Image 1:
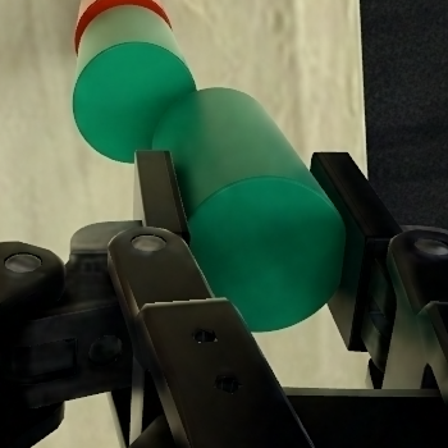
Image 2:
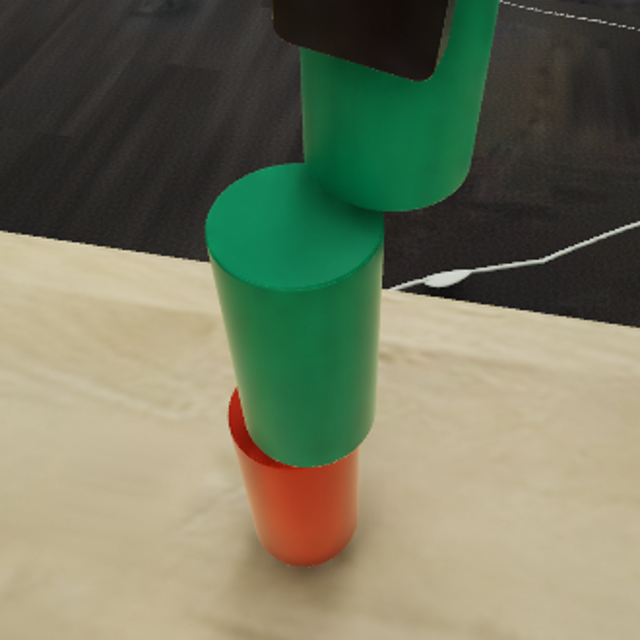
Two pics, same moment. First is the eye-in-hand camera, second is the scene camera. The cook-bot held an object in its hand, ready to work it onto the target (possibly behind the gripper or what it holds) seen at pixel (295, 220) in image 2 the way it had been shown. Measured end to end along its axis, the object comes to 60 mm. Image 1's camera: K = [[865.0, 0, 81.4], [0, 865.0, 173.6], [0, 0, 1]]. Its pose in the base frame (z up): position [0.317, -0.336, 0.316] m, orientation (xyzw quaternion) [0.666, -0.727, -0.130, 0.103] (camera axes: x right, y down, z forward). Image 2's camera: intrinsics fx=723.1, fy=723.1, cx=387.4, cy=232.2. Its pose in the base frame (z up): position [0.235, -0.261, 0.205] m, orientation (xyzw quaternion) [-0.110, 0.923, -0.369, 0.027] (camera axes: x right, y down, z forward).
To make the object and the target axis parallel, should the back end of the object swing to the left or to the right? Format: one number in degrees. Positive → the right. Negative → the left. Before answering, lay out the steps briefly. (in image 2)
Leading end at [387, 155]
10 mm back along its center line: [390, 109]
If it were straight, that would be at [389, 109]
The difference has a component of 1.5 px to the right
At about 5.97 px/mm, that's 1.5 / 5.97 = 0.3 mm
Its back end leans asin(0.3 / 10) = 2° that way, so its leading end points to the left
Final answer: -2

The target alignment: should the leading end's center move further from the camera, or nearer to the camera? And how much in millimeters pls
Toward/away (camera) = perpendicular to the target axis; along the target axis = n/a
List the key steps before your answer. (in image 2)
Image 2: leading end at [387, 155], target at [295, 220]
Image 1: leading end at [214, 147], target at [135, 104]
Let g be the gap along the axis, d the offset away from image 2's camera, and s the offset to the right in image 2
s ≈ 15.9 mm
In image 2 it looks 10.1 mm out along the axis: 0.7 g + 0.71 d - 0.07 s = 10.1
In image 1 it looks 16.9 mm across the axis (right is positive): 0.98 d + 0.21 s = 16.9
Solving: g = 2.0 mm, d = 13.8 mm
Final answer: 13.8 mm nearer

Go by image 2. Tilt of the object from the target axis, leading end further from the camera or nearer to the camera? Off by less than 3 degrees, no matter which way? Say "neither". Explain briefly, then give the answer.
If it were straight, the object would be seen about 50° from end-on
It's seen about 50° from end-on
Its back end leans 50 - 50 = 0°
Final answer: neither

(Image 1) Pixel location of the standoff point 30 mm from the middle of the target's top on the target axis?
[140, 142]

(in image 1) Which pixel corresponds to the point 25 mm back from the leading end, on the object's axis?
[231, 185]

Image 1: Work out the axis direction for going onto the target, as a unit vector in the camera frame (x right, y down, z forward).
[0.02, -0.33, 0.95]

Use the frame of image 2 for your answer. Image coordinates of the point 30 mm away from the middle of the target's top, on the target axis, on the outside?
[281, 64]

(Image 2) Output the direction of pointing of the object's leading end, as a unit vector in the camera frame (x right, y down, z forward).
[-0.06, 0.69, 0.72]

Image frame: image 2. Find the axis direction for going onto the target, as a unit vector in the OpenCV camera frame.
[-0.03, 0.69, 0.73]

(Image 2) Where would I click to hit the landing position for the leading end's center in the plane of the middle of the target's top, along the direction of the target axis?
[387, 163]

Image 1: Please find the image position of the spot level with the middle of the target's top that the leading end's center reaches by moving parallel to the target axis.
[213, 145]

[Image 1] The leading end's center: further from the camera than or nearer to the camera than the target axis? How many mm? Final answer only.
14.9 mm further

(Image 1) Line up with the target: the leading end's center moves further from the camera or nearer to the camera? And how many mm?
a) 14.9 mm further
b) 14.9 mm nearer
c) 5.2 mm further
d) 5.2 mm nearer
b
